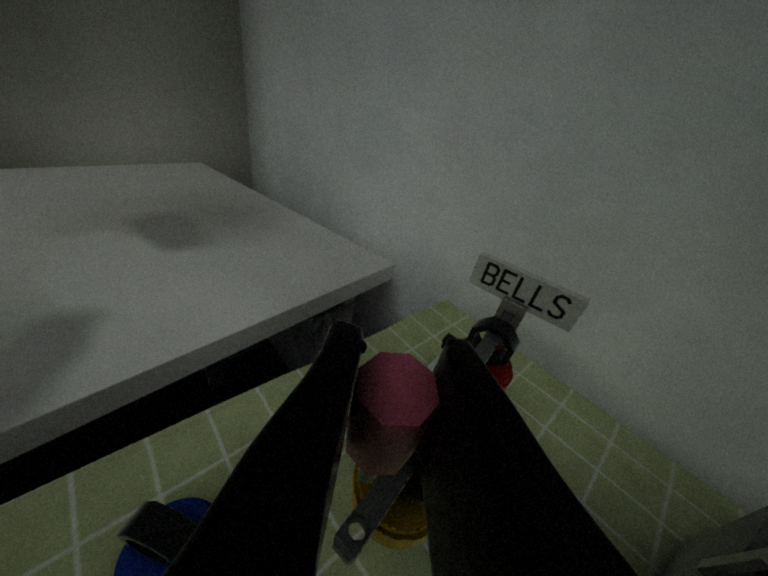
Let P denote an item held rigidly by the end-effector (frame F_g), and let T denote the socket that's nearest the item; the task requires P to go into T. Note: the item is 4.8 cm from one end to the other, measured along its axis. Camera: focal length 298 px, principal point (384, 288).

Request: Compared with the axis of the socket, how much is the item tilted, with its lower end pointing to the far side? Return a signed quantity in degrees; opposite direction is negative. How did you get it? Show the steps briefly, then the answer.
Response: If it were straight, the item would be seen about 23° from end-on
It's seen about 19° from end-on
Its upper end leans 23 - 19 = 4° to the near side, so its lower end points to the far side
Answer: 4

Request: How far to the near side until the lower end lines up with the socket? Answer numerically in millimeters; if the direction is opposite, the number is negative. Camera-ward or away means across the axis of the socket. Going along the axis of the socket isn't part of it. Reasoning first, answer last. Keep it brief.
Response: Lower end at (364, 479), socket at (358, 527)
Gap along the axis ≈ 28.8 mm
Pushed straight in, it lands at (353, 517)
Its miss has a component of 6.9 px to the far side
Scale that way ≈ 3.59 px/mm
Offset = 6.9 / 3.59 = 1.9 mm
Answer: 1.9

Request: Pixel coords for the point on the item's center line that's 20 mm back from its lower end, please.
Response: (375, 449)

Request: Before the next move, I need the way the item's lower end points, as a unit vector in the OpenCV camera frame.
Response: [-0.17, 0.76, 0.63]

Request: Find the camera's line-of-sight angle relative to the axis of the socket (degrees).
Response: 17

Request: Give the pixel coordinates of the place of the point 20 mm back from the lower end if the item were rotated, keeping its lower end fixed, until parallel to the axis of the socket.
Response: (375, 442)
